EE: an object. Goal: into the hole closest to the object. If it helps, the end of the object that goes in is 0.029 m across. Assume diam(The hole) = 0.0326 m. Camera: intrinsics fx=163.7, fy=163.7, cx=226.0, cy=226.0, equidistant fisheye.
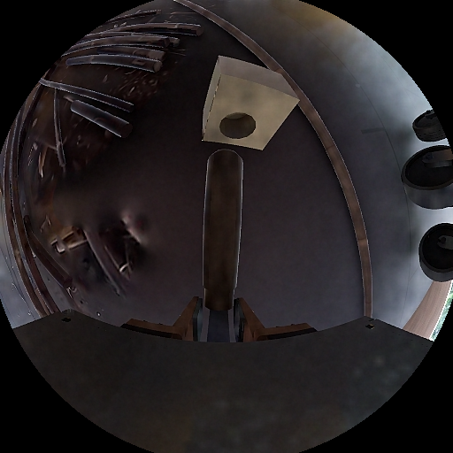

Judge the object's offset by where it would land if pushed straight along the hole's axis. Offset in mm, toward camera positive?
-9.2 mm

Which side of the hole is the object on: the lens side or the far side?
the far side

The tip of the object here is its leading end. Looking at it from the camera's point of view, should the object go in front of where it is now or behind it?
front

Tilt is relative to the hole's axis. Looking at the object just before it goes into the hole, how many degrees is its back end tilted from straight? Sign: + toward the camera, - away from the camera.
-7°

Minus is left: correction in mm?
13.1 mm

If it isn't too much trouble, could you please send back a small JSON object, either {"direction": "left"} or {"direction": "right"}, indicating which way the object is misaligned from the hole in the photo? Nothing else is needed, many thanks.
{"direction": "left"}

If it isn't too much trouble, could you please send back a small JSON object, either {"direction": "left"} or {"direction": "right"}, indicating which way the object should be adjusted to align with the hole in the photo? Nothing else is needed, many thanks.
{"direction": "right"}

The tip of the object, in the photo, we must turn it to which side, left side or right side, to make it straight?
left
